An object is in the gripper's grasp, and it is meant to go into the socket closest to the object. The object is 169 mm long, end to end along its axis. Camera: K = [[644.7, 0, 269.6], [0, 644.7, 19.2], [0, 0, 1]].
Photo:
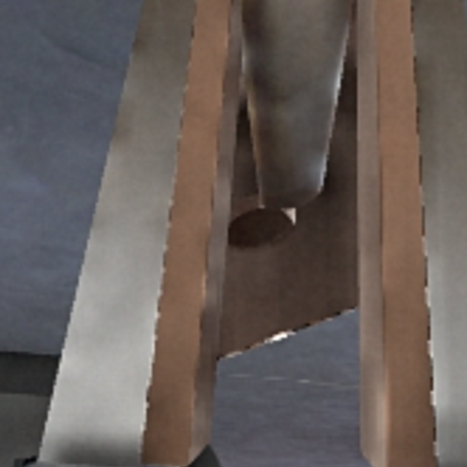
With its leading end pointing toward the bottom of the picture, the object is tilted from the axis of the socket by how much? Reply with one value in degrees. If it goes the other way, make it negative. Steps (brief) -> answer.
Leading end at (290, 196)
30 mm back along its center line: (295, 104)
If it were straight, that would be at (299, 146)
The difference has a component of 43.5 px toward the top of the picture
At about 7.31 px/mm, that's 43.5 / 7.31 = 6.0 mm
Its tail end leans asin(6.0 / 30) = 12° that way, so its leading end points toward the bottom of the picture
Answer: +12
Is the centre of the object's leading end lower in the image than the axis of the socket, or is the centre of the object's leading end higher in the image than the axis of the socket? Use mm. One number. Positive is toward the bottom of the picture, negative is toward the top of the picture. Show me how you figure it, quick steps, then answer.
Leading end at (290, 196), socket at (256, 220)
Gap along the axis ≈ 0.1 mm
Pushed straight in, it lands at (290, 196)
Its miss has a component of 24.2 px toward the top of the picture
Scale that way ≈ 6.04 px/mm
Offset = 24.2 / 6.04 = 4.0 mm
Answer: -4.0
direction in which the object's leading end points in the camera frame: [0.00, 0.63, 0.78]
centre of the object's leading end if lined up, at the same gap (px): (256, 220)
